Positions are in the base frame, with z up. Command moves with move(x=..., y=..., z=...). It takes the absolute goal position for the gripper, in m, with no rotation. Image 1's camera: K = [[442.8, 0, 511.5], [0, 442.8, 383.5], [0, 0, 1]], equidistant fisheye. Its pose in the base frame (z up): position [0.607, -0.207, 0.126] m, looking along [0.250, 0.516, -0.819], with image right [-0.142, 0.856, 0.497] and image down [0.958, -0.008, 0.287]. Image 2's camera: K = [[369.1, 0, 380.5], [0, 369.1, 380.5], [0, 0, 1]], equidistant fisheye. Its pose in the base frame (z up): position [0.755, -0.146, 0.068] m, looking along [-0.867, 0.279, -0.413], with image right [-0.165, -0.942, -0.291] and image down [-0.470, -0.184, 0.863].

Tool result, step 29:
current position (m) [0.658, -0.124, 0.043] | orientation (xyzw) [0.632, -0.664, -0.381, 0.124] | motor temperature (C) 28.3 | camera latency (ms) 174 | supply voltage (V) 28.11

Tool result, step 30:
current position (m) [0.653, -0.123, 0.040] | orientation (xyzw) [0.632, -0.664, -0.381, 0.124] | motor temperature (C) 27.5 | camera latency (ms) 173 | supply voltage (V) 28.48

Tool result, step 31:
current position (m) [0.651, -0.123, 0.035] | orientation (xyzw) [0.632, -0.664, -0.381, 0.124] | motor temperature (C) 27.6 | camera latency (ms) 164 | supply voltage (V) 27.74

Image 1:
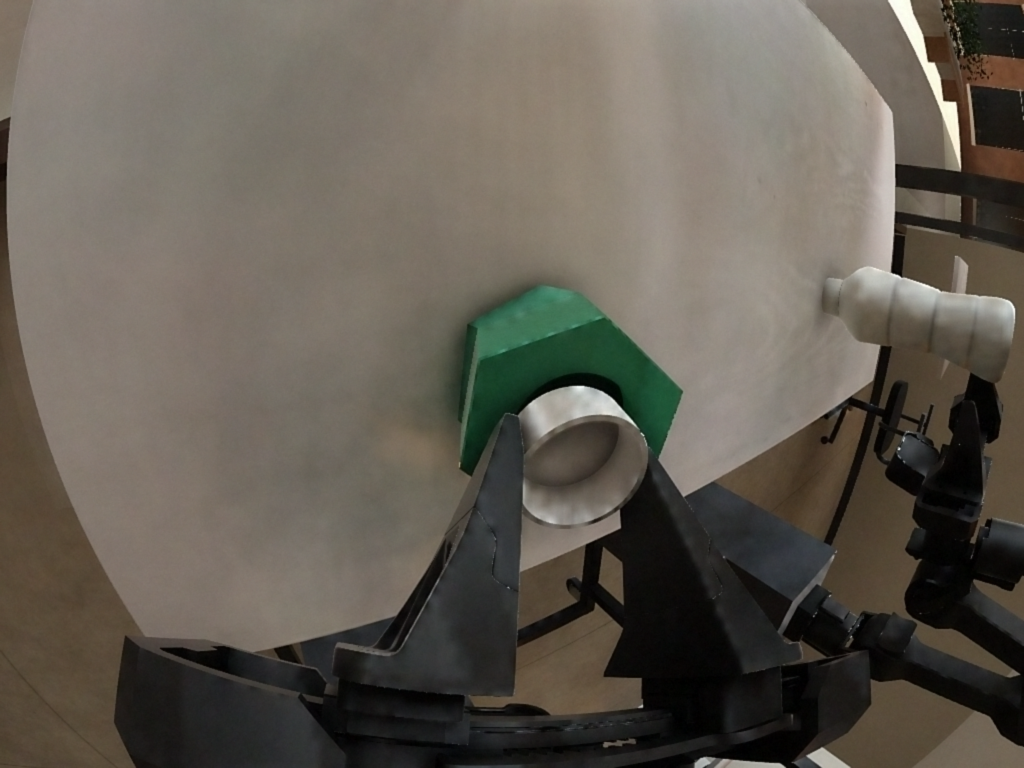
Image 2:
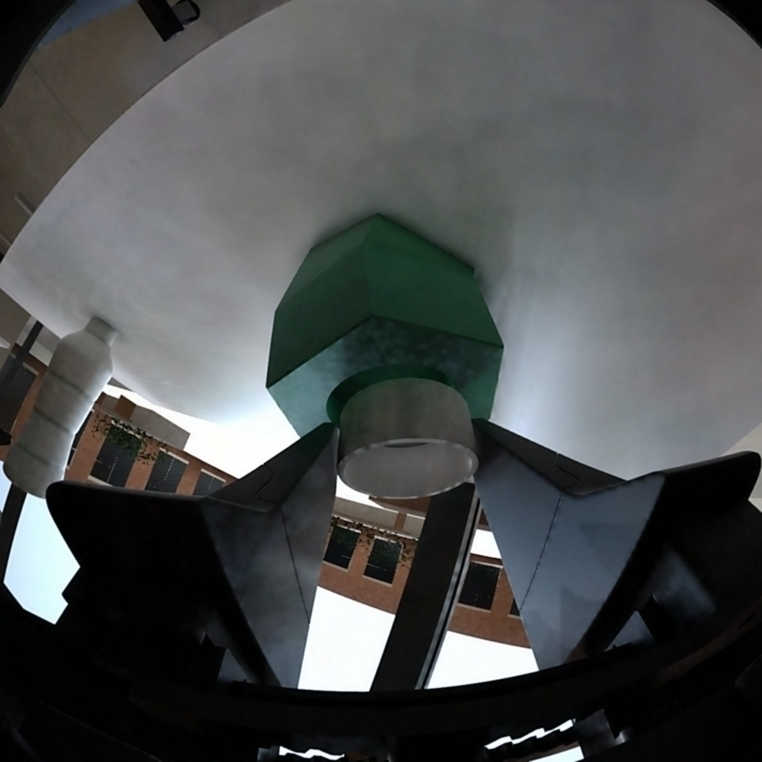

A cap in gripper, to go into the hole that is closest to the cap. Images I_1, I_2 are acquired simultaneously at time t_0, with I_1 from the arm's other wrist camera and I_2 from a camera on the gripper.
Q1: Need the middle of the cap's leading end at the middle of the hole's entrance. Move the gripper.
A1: move(x=0.650, y=-0.118, z=0.033)
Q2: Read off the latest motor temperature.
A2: 27.6 C
